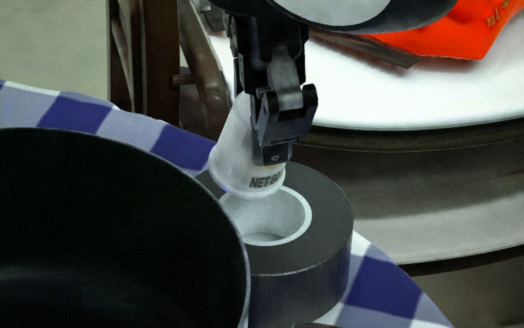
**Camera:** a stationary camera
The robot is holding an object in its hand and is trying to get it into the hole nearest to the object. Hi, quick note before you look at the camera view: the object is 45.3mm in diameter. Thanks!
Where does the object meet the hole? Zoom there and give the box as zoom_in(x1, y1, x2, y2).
zoom_in(140, 50, 330, 240)
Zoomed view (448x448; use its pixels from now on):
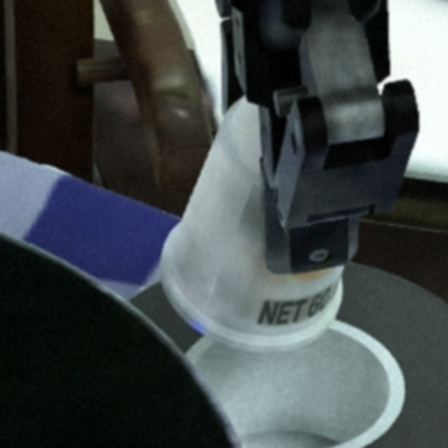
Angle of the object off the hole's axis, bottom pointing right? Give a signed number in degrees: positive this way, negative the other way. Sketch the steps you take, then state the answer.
Bottom at (249, 282)
10 mm back along its center line: (258, 255)
If it were straight, that would be at (250, 249)
The difference has a component of 8.6 px right
At about 4.13 px/mm, that's 8.6 / 4.13 = 2.1 mm
Its back end leans asin(2.1 / 10) = 12° that way, so its bottom points left
=> -12
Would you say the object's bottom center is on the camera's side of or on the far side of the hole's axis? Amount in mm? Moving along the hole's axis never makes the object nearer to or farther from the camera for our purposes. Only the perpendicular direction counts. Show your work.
Bottom at (249, 282), hole at (290, 385)
Gap along the axis ≈ 28.2 mm
Pushed straight in, it lands at (246, 370)
Its miss has a component of 13.2 px away from the camera
Scale that way ≈ 2.61 px/mm
Offset = 13.2 / 2.61 = 5.1 mm
=> far side, 5.1 mm
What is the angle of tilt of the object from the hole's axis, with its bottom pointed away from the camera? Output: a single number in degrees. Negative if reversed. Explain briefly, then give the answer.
Bottom at (249, 282)
10 mm back along its center line: (258, 255)
If it were straight, that would be at (250, 249)
The difference has a component of 4.1 px towards the camera
At about 2.56 px/mm, that's 4.1 / 2.56 = 1.6 mm
Its back end leans asin(1.6 / 10) = 9° that way, so its bottom points away from the camera
=> 9
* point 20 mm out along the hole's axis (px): (292, 323)
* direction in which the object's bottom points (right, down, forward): [-0.23, 0.65, 0.73]
